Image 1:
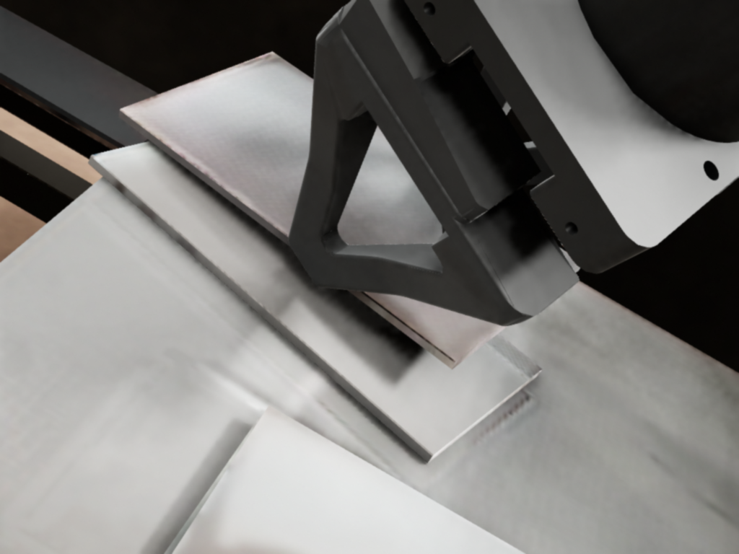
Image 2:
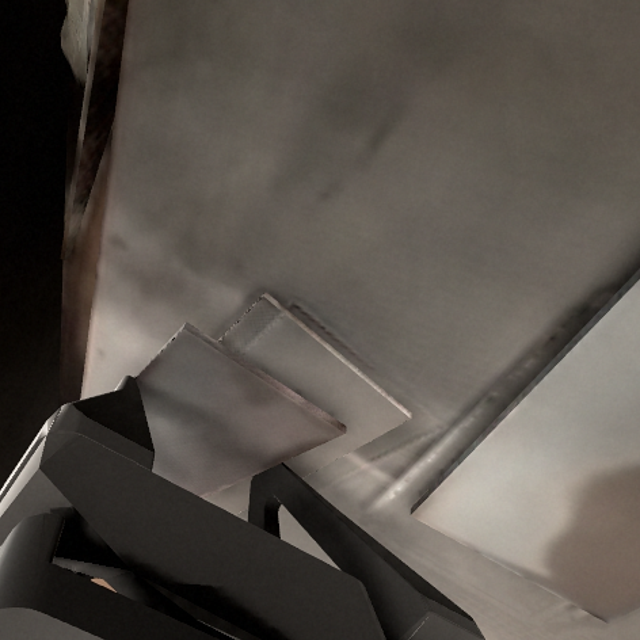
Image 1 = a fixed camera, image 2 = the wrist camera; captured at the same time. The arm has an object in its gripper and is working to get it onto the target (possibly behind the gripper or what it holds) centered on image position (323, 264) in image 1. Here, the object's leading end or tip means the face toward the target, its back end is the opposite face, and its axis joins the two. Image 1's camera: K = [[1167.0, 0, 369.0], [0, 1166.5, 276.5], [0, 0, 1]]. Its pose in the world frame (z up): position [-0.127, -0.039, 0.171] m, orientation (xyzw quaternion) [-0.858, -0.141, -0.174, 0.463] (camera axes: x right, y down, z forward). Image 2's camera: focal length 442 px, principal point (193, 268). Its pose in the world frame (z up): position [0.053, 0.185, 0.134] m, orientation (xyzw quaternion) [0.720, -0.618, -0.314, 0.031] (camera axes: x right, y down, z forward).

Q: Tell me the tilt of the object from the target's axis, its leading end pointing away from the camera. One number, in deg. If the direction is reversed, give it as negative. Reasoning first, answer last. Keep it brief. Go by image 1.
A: Leading end at (349, 194)
10 mm back along its center line: (358, 164)
If it were straight, that would be at (365, 164)
The difference has a component of 2.5 px towards the camera
At about 1.69 px/mm, that's 2.5 / 1.69 = 1.5 mm
Its back end leans asin(1.5 / 10) = 9° that way, so its leading end points away from the camera
Final answer: 9
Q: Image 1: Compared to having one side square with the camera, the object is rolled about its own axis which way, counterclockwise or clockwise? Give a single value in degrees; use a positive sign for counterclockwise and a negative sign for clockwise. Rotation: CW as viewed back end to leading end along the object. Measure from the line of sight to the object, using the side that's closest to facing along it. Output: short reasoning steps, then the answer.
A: Across its leading end, its midline runs from (199, 86) to (519, 316)
Square to the camera, that would run from (143, 130) to (552, 257)
So it's rolled about 30° clockwise
Final answer: -30
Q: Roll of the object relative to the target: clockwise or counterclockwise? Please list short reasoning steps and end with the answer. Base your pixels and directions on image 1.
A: Across its leading end, its midline runs from (199, 86) to (519, 316)
Matched to the target, that would run from (195, 88) to (523, 314)
So it's rolled about 2° clockwise
Final answer: clockwise
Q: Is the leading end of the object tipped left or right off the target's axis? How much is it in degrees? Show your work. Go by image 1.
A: Leading end at (349, 194)
10 mm back along its center line: (358, 164)
If it were straight, that would be at (365, 164)
The difference has a component of 6.0 px left
At about 3.83 px/mm, that's 6.0 / 3.83 = 1.6 mm
Its back end leans asin(1.6 / 10) = 9° that way, so its leading end points right
Final answer: 9° right
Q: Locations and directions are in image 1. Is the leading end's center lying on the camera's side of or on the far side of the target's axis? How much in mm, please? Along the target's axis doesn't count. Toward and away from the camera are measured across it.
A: 18.8 mm to the far side
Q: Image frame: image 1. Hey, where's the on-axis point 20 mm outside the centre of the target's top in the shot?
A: (356, 204)
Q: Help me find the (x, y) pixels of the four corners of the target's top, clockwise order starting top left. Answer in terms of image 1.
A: (89, 154), (239, 119), (544, 369), (433, 456)
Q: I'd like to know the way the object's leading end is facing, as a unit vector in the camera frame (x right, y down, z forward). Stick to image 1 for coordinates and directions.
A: [-0.25, 0.73, 0.63]
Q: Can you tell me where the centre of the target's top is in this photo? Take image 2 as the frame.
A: (238, 430)
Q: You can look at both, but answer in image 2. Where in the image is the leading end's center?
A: (181, 435)
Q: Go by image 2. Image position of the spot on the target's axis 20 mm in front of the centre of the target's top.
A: (219, 471)
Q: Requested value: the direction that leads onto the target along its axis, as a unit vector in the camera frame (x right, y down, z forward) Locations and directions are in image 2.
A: [0.41, -0.43, 0.80]
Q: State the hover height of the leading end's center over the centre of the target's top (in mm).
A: 11.8
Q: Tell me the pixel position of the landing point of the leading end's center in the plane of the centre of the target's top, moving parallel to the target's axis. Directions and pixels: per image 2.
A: (194, 414)
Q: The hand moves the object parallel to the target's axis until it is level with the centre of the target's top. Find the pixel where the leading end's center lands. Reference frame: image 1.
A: (331, 228)
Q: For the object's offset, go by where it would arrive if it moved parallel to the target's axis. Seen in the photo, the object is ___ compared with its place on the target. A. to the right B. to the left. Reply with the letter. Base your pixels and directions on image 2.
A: B
